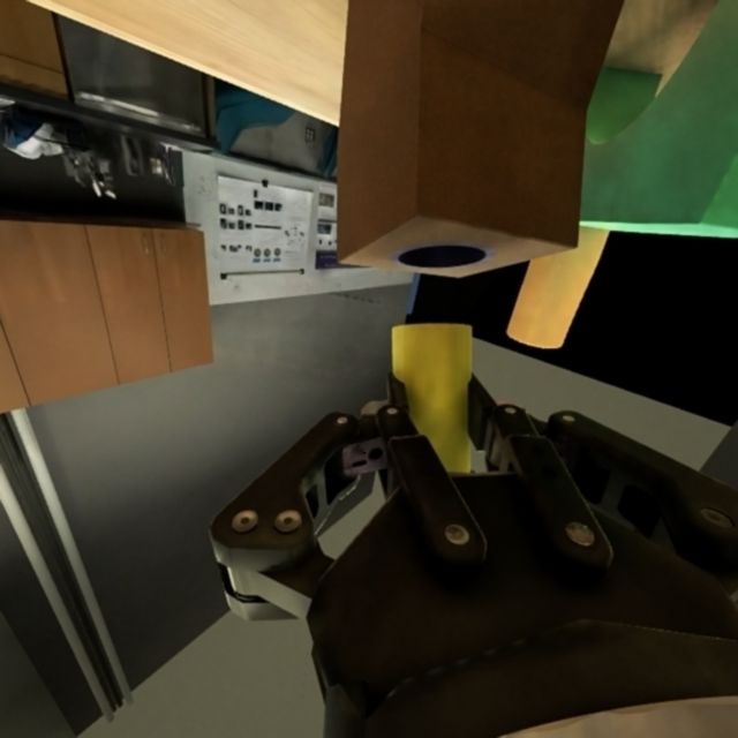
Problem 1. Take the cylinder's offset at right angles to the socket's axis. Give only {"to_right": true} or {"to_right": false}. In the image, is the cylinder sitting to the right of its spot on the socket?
{"to_right": false}

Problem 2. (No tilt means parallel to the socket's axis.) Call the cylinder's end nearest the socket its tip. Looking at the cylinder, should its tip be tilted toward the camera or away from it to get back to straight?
toward

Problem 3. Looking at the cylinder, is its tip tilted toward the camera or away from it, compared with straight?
away

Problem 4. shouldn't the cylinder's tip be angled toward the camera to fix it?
yes
